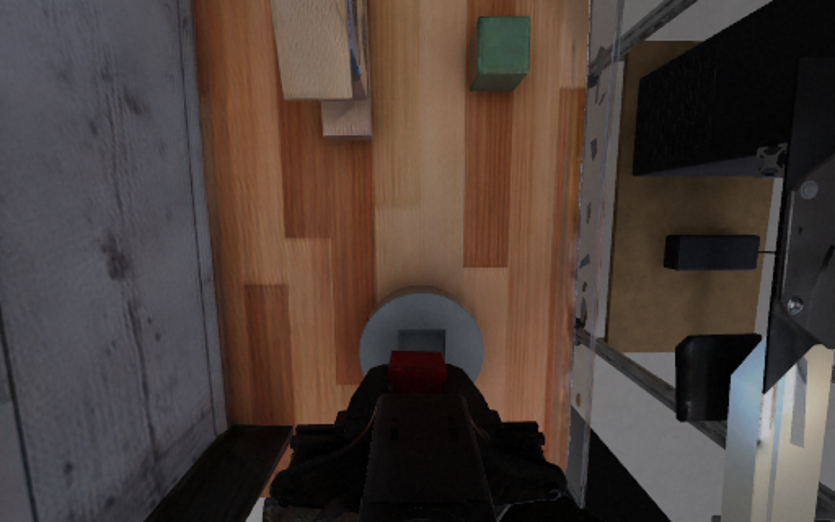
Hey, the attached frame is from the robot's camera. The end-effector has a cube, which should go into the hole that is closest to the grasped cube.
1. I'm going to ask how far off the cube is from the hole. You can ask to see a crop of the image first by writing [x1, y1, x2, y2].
[340, 290, 510, 460]
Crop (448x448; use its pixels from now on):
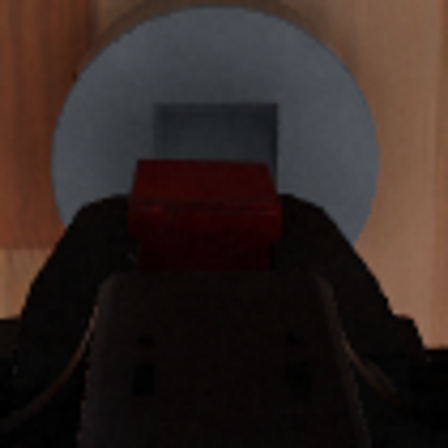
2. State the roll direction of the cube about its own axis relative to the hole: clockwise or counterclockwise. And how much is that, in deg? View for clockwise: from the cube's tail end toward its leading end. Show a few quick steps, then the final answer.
Across its leading end, its midline runs from (134,227) to (266,230)
Matched to the hole, that would run from (134,229) to (266,228)
So it's rolled about 2° clockwise
Answer: 2° clockwise
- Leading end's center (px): (200,228)
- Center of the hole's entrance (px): (215,167)
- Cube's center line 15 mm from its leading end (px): (201,254)
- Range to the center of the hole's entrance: 22.8 cm
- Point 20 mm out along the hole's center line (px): (218,203)
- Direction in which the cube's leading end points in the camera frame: [-0.02, 0.00, 1.00]
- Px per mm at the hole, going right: 4.1
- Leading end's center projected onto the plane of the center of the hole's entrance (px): (198,175)
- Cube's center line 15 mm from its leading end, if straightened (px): (201,264)
